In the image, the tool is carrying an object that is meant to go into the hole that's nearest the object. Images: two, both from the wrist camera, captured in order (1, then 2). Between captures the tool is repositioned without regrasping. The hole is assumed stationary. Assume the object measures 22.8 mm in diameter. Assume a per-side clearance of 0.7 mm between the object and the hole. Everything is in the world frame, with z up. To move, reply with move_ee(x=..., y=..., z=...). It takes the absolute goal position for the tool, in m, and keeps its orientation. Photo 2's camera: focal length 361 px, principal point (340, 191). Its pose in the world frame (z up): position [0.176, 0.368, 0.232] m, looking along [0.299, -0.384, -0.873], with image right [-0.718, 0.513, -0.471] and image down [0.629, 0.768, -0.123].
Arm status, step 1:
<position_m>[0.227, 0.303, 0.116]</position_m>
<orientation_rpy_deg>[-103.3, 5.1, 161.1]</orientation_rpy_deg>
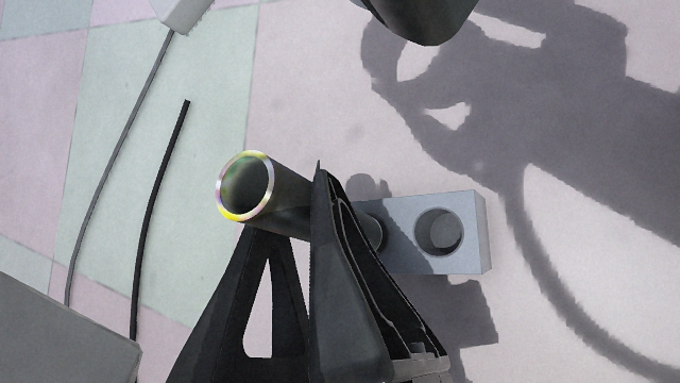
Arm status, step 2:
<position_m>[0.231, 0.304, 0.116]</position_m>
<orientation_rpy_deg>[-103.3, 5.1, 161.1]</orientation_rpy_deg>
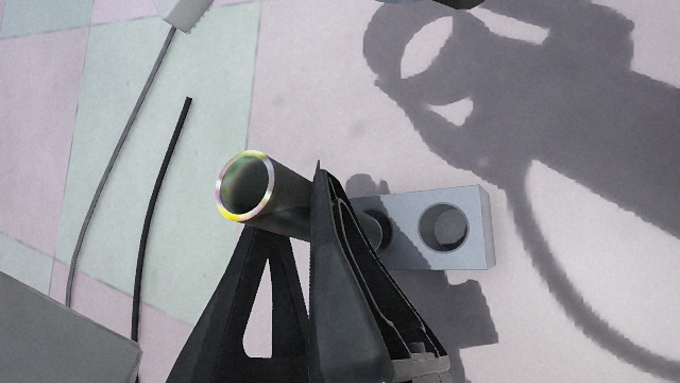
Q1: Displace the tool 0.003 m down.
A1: move_ee(x=0.231, y=0.304, z=0.113)

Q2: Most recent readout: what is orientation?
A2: [-103.3, 5.1, 161.1]

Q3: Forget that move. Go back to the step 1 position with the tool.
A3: move_ee(x=0.227, y=0.303, z=0.116)
